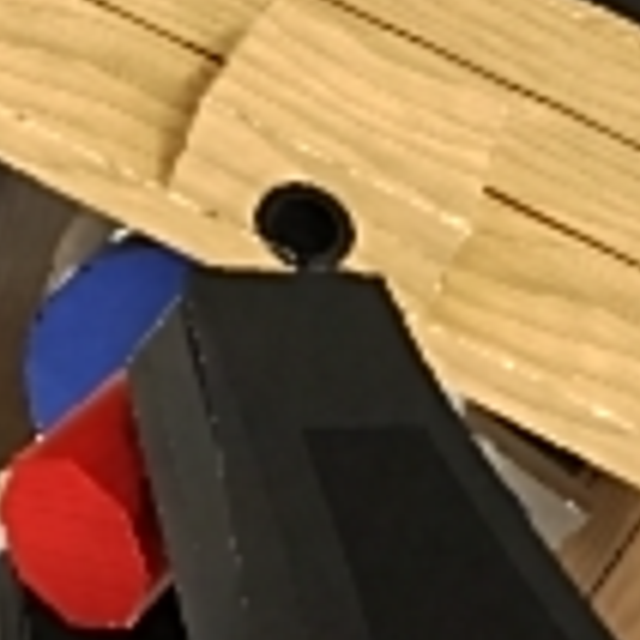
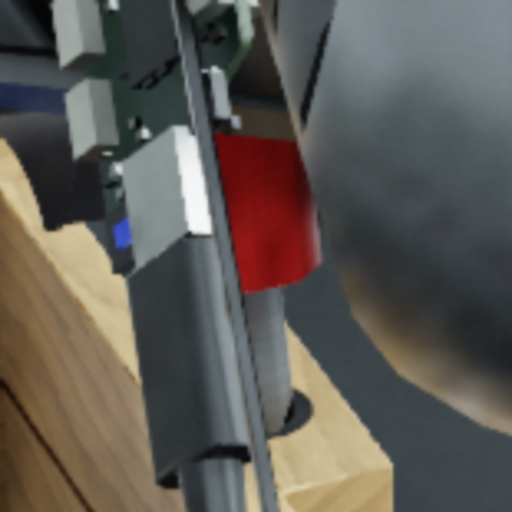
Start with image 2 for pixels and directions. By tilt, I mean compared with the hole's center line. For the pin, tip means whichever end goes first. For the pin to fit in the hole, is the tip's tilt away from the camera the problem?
No

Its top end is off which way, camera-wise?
Away from the camera.

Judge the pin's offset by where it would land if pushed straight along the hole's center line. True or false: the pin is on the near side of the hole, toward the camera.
True

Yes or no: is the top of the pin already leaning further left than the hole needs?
yes

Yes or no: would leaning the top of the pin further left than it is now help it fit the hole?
no

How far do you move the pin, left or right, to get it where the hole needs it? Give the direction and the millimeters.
1 mm left

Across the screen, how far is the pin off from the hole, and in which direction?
1 mm to the right

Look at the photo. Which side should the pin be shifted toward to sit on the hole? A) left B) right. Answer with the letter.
A
